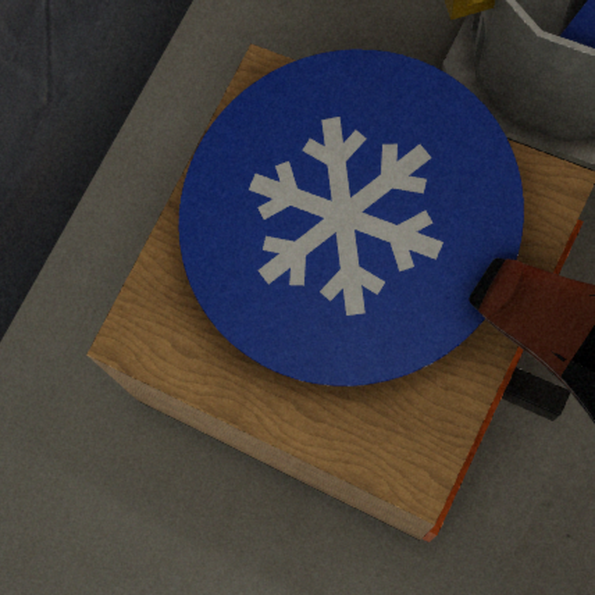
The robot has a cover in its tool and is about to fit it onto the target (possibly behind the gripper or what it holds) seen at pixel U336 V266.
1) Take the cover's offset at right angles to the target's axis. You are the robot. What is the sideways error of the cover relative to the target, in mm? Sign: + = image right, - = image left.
+5 mm
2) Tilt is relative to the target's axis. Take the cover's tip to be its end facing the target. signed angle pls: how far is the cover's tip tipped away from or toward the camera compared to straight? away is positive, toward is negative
+8°
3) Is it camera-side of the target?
No.
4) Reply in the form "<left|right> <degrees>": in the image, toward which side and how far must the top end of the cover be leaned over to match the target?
right 6
